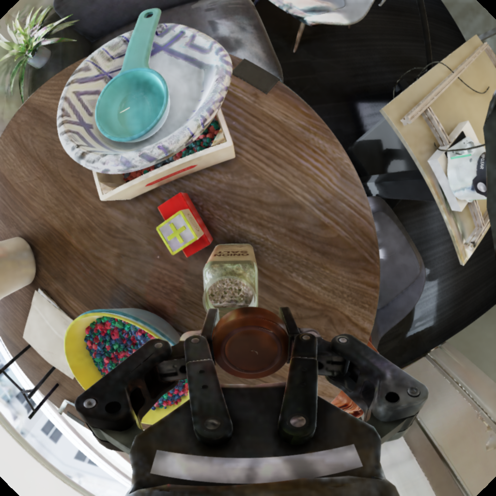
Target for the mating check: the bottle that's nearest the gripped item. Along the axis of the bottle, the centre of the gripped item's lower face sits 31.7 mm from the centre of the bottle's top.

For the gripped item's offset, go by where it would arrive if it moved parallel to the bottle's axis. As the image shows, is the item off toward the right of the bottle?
Yes

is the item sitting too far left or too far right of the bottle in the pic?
too far right

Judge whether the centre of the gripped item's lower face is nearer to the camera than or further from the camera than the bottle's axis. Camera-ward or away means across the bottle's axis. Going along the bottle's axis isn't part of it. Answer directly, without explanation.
further

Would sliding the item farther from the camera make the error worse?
Yes
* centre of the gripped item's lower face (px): (250, 339)
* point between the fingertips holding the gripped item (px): (249, 318)
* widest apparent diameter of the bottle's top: 54 px
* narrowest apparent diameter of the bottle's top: 49 px
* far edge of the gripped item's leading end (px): (249, 367)
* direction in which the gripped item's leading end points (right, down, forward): [-0.02, -0.20, 0.98]
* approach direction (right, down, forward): [-0.02, -0.21, 0.98]
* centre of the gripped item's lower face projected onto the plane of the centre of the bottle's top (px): (249, 314)
